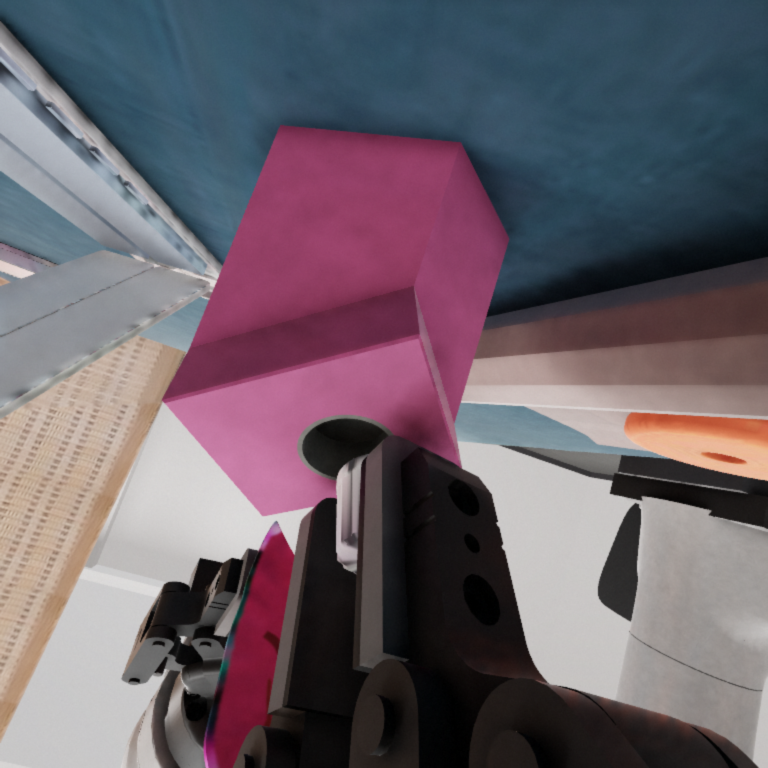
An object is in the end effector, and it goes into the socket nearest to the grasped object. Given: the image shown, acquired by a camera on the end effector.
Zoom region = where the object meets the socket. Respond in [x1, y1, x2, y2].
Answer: [290, 380, 510, 600]
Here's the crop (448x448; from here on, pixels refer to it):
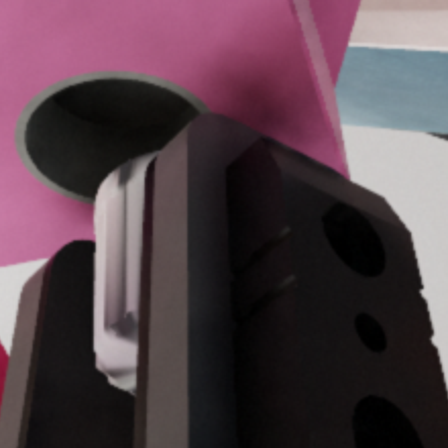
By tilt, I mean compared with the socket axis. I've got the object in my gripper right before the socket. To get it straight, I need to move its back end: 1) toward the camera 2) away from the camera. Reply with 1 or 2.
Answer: 2
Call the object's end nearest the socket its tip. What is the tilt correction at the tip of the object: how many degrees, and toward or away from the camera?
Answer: 5° toward the camera
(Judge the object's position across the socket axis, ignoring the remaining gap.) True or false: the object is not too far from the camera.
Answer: False
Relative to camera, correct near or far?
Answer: Near
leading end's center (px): (176, 207)
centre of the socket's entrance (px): (118, 144)
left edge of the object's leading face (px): (95, 206)
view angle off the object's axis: 49 deg
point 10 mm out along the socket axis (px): (113, 224)
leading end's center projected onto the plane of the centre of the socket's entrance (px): (176, 181)
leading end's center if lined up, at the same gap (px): (116, 169)
